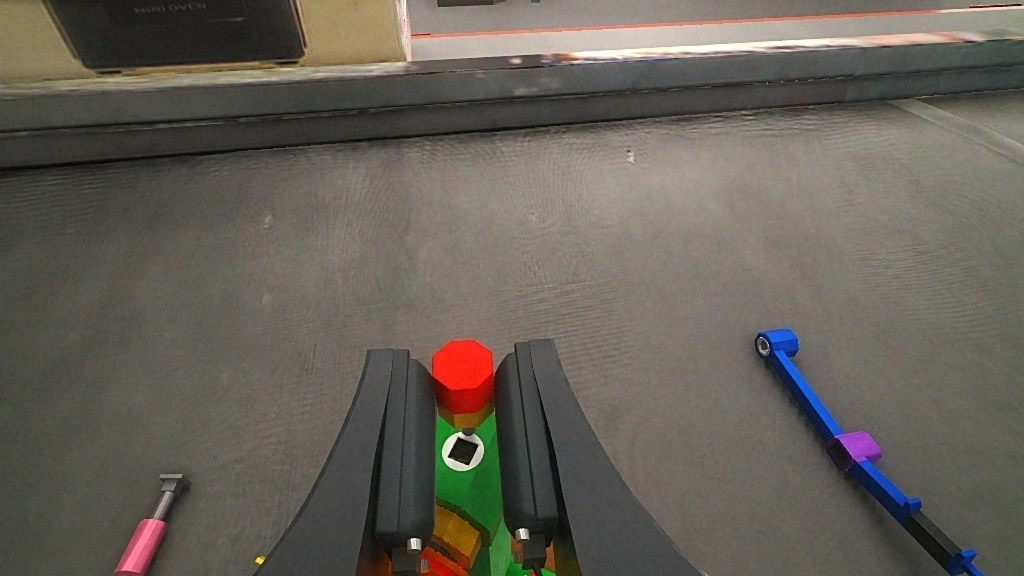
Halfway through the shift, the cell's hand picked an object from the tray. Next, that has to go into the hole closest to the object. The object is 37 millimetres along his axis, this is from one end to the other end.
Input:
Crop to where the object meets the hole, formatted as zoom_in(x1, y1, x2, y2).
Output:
zoom_in(400, 370, 510, 480)
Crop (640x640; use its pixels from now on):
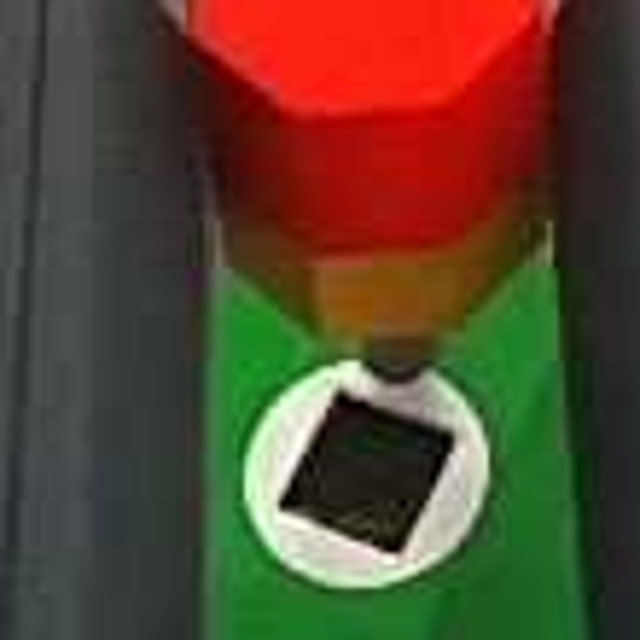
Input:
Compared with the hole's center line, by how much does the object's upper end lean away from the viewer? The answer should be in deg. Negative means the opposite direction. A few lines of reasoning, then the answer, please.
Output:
Bottom at [399, 357]
30 mm back along its center line: [372, 48]
If it were straight, that would be at [362, 36]
The difference has a component of 13.2 px toward the viewer
At about 17.4 px/mm, that's 13.2 / 17.4 = 0.8 mm
Its upper end leans asin(0.8 / 30) = 2° that way, so its bottom points away from the viewer
Final answer: -2
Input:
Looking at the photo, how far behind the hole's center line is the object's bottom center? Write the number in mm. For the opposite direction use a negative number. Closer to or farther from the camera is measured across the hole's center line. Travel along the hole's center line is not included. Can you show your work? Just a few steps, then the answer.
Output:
Bottom at [399, 357], hole at [367, 469]
Gap along the axis ≈ 1.1 mm
Pushed straight in, it lands at [400, 367]
Its miss has a component of 95.2 px away from the viewer
Scale that way ≈ 16.87 px/mm
Offset = 95.2 / 16.87 = 5.6 mm
Final answer: 5.6
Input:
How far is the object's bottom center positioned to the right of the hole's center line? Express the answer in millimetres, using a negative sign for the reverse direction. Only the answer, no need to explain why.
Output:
2.4
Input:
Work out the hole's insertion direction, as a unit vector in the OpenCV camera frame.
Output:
[-0.01, 0.72, 0.70]
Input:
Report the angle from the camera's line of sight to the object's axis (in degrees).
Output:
28
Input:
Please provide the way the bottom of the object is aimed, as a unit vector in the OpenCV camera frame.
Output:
[-0.02, 0.70, 0.71]
